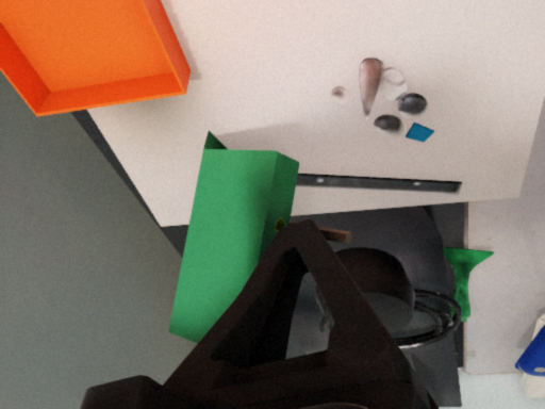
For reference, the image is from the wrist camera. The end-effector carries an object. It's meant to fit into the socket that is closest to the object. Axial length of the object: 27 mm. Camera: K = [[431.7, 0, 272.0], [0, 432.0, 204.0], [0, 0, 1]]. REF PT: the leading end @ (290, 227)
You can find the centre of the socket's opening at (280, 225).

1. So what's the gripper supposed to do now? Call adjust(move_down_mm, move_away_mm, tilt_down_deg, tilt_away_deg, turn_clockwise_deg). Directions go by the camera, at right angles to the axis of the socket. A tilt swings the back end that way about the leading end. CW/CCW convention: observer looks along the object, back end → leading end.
adjust(-0.2, 4.0, -1, 7, 0)
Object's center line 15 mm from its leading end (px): (321, 233)
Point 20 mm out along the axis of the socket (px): (322, 231)
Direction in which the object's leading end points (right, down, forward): [-0.73, -0.10, 0.68]
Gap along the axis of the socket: 8 mm
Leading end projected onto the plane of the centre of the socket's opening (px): (274, 225)
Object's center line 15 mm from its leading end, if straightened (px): (324, 232)
